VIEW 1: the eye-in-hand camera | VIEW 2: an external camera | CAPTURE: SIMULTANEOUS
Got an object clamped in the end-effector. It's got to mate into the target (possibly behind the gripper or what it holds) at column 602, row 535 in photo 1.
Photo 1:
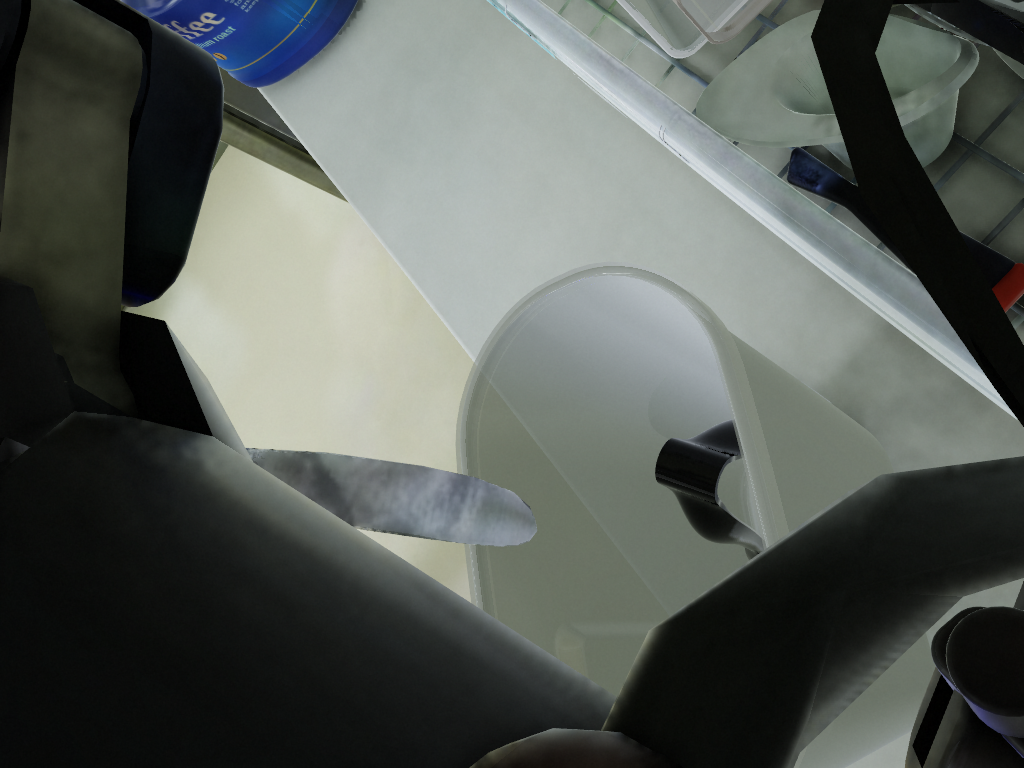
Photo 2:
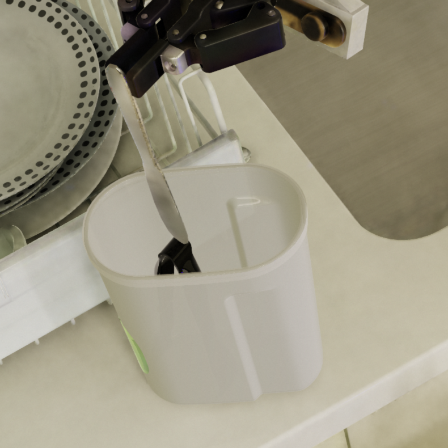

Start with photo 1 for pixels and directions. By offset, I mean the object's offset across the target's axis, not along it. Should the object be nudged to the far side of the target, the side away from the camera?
No

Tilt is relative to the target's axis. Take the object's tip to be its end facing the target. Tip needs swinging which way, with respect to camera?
Away from the camera.
